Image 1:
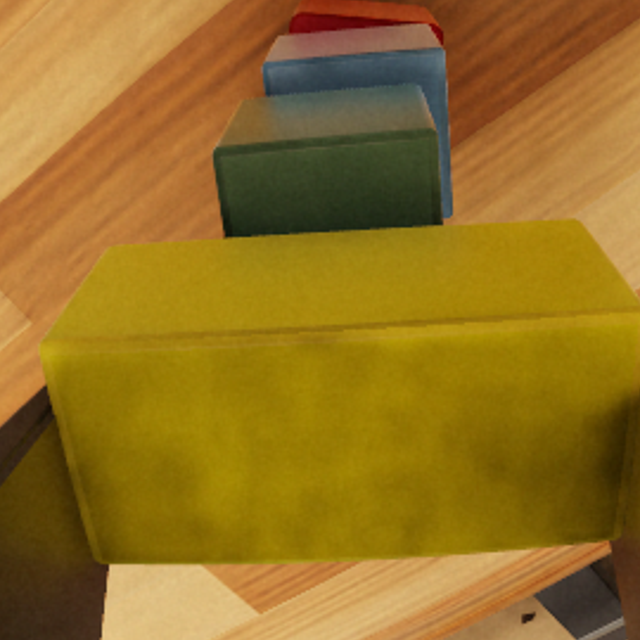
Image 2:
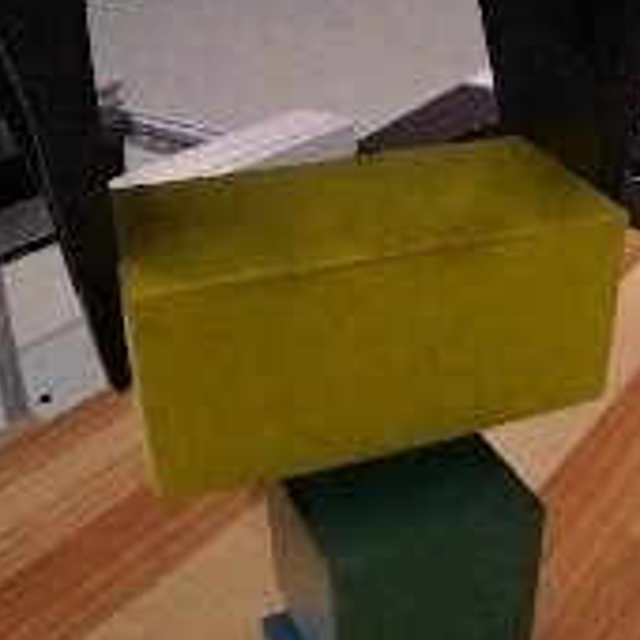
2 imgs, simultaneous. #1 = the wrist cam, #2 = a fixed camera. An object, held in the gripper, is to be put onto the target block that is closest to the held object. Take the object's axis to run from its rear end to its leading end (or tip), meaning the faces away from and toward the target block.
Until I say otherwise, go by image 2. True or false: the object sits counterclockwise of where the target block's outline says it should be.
False.
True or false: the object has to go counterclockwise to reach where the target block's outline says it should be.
True.
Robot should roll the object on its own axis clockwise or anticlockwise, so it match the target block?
anticlockwise
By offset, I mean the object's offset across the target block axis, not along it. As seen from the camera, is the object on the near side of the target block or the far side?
far
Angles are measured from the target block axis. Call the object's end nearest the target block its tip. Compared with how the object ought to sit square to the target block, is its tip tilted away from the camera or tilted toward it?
Away from the camera
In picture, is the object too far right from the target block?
No
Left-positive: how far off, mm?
4.6 mm
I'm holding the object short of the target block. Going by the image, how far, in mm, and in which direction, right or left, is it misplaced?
4.6 mm, left
